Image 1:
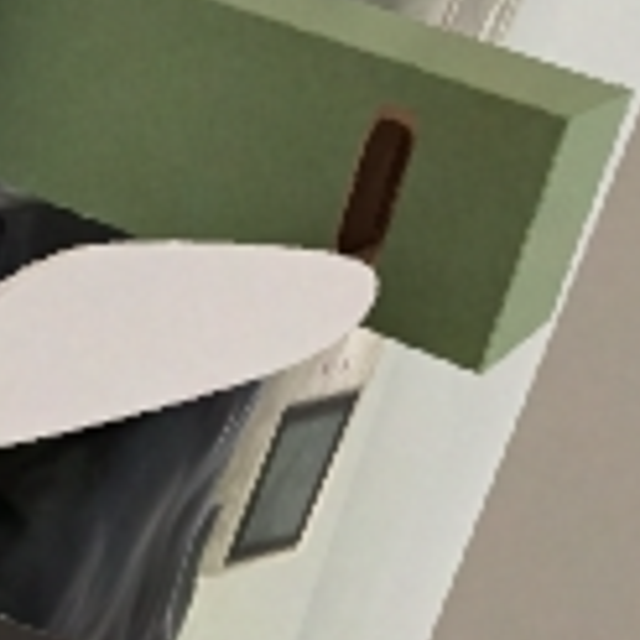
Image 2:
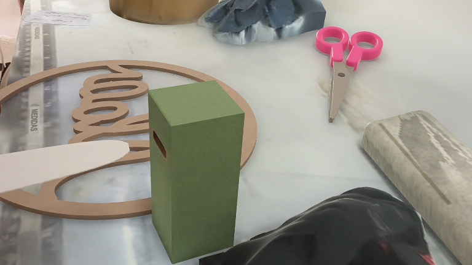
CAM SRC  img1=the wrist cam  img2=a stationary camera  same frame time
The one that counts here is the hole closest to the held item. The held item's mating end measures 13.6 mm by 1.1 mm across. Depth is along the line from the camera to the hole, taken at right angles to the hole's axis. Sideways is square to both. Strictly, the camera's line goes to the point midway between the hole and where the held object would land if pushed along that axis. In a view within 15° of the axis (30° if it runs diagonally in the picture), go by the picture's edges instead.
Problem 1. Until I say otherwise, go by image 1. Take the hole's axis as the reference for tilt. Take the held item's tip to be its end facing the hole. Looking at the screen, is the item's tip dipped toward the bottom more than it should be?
Yes
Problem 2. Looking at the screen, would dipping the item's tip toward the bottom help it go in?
No
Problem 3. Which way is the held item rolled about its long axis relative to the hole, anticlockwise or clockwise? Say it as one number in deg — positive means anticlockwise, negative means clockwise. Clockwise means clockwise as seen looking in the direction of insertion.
-13
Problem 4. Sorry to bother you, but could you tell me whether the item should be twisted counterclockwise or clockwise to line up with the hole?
Counterclockwise
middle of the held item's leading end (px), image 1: (364, 306)
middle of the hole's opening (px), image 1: (373, 194)
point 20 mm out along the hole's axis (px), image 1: (308, 221)
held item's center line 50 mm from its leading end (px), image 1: (128, 338)
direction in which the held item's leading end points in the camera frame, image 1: [0.55, -0.07, 0.83]
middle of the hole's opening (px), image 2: (159, 144)
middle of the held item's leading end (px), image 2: (128, 147)
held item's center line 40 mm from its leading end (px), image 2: (23, 169)
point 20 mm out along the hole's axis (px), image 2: (112, 153)
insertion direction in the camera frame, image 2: [0.90, -0.18, 0.39]
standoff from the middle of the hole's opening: 15.1 mm
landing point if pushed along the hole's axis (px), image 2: (165, 139)
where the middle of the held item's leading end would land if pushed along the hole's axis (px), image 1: (409, 280)
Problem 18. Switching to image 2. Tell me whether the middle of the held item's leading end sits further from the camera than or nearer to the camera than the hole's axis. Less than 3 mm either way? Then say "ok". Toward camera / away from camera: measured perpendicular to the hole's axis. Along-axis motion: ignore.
nearer
